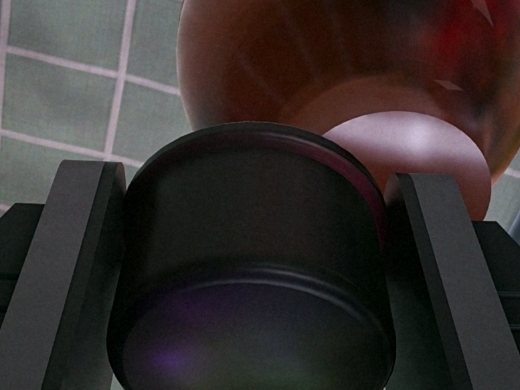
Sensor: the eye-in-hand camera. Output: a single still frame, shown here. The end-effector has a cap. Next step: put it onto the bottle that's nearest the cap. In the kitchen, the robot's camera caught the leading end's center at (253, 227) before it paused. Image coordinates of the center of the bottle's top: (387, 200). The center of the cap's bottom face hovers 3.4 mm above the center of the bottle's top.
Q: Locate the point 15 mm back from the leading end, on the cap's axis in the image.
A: (251, 322)
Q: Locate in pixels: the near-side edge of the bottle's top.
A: (382, 110)
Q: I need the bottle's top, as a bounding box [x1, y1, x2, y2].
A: [285, 111, 490, 277]
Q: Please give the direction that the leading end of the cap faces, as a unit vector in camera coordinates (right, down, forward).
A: [0.04, -0.59, 0.81]
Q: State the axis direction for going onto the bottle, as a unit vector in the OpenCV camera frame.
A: [0.04, -0.50, 0.86]
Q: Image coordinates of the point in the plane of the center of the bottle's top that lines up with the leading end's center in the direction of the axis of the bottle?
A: (254, 211)
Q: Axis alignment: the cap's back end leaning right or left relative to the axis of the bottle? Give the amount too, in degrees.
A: 1° left
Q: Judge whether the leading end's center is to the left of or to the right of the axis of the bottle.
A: left
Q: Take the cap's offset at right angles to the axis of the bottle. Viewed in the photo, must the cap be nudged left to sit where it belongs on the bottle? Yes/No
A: No
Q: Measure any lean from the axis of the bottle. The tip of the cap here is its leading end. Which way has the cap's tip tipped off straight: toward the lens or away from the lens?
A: Toward the lens, by 6°.
